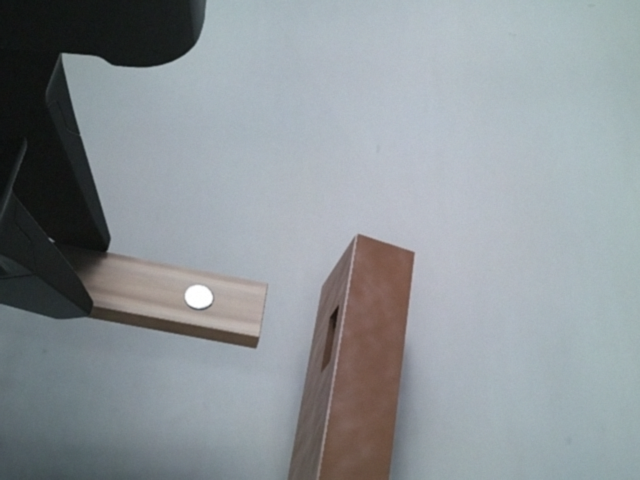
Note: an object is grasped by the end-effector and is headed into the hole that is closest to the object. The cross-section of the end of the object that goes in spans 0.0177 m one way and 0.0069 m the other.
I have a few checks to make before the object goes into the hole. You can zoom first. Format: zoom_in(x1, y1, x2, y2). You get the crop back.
zoom_in(10, 120, 370, 480)
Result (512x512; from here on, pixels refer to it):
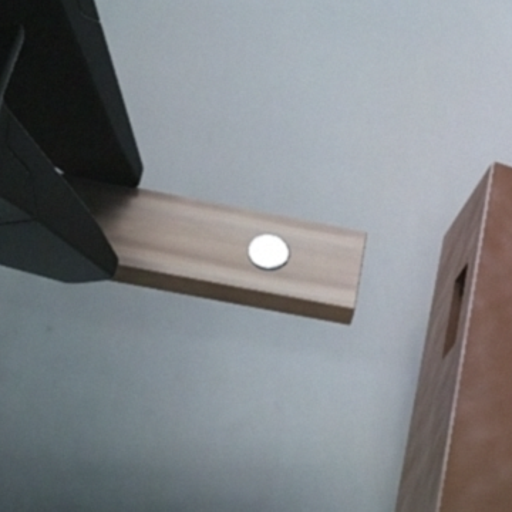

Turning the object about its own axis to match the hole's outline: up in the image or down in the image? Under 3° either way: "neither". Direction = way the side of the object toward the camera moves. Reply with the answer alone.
neither

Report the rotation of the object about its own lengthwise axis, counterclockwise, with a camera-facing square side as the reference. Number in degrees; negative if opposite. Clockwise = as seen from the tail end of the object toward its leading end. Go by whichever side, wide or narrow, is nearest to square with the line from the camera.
+30

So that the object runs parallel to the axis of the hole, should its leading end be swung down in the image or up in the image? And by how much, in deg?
Down, 7°

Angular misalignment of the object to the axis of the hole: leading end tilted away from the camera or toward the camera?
Toward
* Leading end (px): (359, 278)
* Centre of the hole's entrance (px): (455, 311)
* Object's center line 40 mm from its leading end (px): (153, 239)
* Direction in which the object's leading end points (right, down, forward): [0.98, 0.19, 0.09]
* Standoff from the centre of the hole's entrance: 20.5 mm
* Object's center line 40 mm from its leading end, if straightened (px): (158, 216)
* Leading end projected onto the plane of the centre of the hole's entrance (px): (457, 308)
